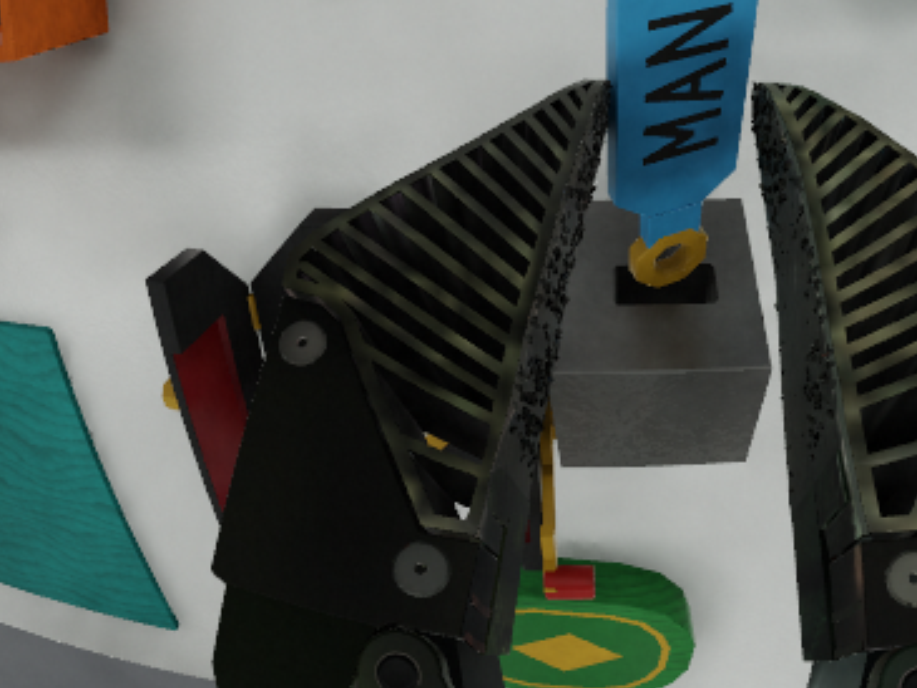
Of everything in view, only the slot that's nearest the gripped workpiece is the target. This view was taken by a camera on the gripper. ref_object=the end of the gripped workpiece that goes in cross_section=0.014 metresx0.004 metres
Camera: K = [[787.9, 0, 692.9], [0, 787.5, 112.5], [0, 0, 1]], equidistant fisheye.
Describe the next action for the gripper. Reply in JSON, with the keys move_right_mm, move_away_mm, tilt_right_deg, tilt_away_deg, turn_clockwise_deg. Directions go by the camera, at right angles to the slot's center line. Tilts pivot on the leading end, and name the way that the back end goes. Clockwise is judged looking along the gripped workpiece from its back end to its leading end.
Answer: {"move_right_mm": -0.3, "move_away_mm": -0.6, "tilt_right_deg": 0, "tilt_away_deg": -1, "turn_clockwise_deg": 22}

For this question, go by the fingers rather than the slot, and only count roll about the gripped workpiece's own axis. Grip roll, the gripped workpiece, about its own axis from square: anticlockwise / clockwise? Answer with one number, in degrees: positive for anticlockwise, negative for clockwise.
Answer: +27.8

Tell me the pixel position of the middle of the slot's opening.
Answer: (664, 284)

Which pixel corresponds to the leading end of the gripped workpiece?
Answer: (666, 276)

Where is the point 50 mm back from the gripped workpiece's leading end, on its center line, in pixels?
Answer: (681, 55)

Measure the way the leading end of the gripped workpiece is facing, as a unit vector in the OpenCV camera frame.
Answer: [-0.06, 0.78, 0.63]

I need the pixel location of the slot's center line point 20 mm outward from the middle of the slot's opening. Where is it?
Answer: (669, 211)

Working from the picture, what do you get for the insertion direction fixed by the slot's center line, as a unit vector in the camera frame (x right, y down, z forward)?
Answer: [-0.07, 0.77, 0.63]

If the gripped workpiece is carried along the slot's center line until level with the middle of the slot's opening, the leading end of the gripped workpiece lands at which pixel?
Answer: (666, 281)
